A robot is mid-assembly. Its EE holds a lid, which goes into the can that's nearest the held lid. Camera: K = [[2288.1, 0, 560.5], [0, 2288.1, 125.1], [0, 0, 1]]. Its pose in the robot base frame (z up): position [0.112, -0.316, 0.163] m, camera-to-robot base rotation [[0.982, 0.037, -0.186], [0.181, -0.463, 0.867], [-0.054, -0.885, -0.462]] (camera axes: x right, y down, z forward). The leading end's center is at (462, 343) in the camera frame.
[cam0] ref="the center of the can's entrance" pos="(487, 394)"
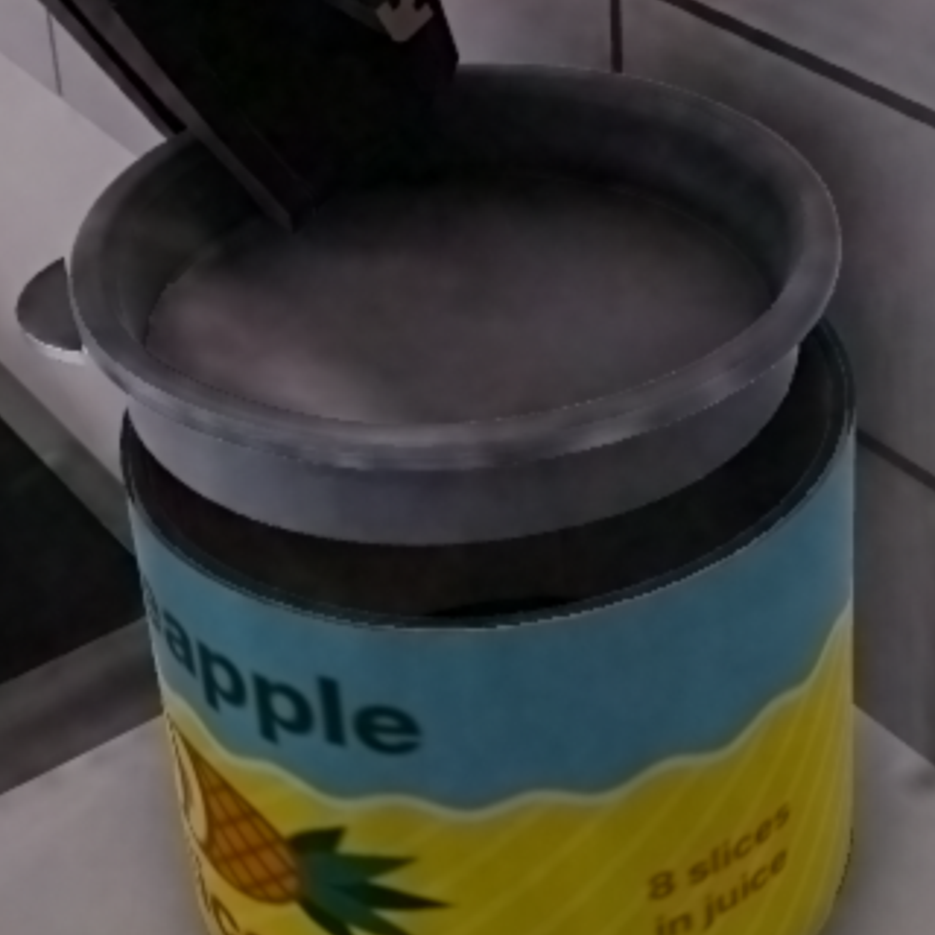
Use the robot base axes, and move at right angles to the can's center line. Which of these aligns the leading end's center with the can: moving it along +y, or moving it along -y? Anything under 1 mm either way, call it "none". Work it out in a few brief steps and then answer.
Move right ≈ 1.8 mm, along [0.97, 0.26, 0.00]
Move farther from the camera ≈ -2.8 mm, along [-0.26, 0.97, 0.00]
y: 1.8 × 0.26 + -2.8 × 0.97 = -2.2 mm
So: -y

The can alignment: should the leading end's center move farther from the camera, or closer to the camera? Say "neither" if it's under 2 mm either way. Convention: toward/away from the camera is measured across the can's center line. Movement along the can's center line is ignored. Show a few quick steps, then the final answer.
Leading end at (462, 343), can at (487, 394)
Gap along the axis ≈ 3.8 mm
Pushed straight in, it lands at (465, 378)
Its miss has a component of 18.0 px farther from the camera
Scale that way ≈ 6.33 px/mm
Offset = 18.0 / 6.33 = 2.8 mm
So: Closer

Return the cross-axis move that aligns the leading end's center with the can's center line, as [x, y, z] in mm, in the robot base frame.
[2.5, -2.3, 0.0]

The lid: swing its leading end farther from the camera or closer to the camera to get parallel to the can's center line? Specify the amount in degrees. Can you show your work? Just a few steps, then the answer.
Leading end at (462, 343)
10 mm back along its center line: (456, 245)
If it were straight, that would be at (453, 245)
The difference has a component of 0.2 px farther from the camera
At about 5.85 px/mm, that's 0.2 / 5.85 = 0.0 mm
Its top leans asin(0.0 / 10) = 0° that way
So: 0°

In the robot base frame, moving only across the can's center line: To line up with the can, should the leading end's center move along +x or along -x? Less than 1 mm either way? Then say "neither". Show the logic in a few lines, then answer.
Move right ≈ 1.8 mm, along [0.97, 0.26, 0.00]
Move farther from the camera ≈ -2.8 mm, along [-0.26, 0.97, 0.00]
x: 1.8 × 0.97 + -2.8 × -0.26 = 2.5 mm
So: +x

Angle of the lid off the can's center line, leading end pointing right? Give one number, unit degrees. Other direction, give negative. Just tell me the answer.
-1

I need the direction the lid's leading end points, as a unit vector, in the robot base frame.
[-0.02, -0.01, -1.00]

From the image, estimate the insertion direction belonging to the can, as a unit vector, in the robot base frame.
[0.00, 0.00, -1.00]
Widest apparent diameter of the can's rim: 690 px
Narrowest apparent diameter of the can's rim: 388 px
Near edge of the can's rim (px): (508, 618)
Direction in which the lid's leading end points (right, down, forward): [0.03, 0.89, 0.46]
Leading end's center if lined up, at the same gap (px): (484, 358)
